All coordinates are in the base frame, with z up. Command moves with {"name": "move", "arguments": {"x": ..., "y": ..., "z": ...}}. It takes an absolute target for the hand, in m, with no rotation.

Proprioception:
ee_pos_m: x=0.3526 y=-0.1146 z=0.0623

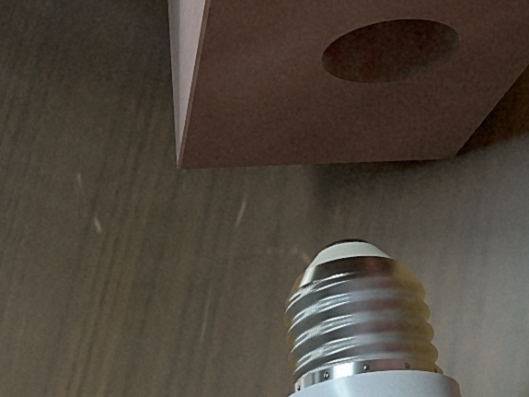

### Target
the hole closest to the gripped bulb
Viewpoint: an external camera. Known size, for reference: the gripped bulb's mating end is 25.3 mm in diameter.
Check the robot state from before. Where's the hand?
x=0.3526 y=-0.1146 z=0.0623
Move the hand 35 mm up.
{"name": "move", "arguments": {"x": 0.3526, "y": -0.1146, "z": 0.0973}}
